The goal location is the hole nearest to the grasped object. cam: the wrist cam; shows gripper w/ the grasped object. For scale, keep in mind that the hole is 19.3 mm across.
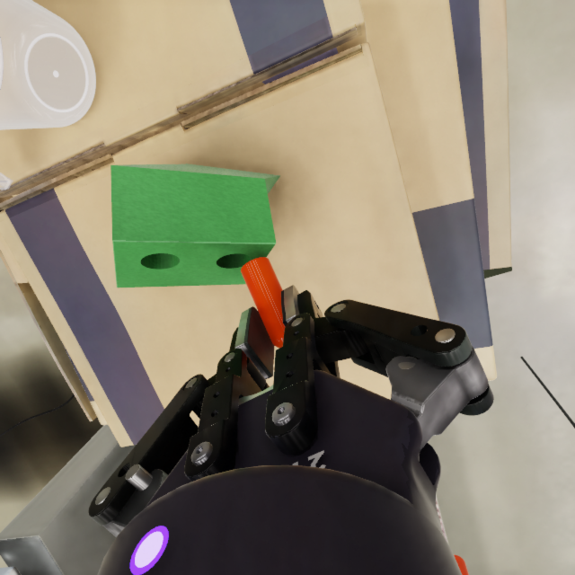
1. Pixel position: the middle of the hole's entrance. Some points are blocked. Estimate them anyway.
(233, 261)
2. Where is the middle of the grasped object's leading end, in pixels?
(254, 265)
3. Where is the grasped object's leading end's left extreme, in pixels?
(240, 270)
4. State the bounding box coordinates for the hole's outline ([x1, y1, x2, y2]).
[216, 253, 251, 268]
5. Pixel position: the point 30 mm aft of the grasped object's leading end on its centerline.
(276, 313)
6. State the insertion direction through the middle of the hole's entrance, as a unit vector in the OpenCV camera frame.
[-0.17, -0.93, 0.32]
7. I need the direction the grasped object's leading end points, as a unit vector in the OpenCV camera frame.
[-0.40, -0.86, 0.31]
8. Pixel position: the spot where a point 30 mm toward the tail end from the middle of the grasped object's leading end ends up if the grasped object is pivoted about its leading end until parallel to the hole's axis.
(262, 317)
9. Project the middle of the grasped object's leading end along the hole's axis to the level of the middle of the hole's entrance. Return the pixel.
(253, 254)
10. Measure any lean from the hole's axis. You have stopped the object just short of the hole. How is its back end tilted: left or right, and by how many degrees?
Right, 14°
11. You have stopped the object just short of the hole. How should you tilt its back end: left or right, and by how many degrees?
Left, 14°
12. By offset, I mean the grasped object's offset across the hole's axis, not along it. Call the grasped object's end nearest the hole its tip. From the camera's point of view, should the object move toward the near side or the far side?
Toward the far side.
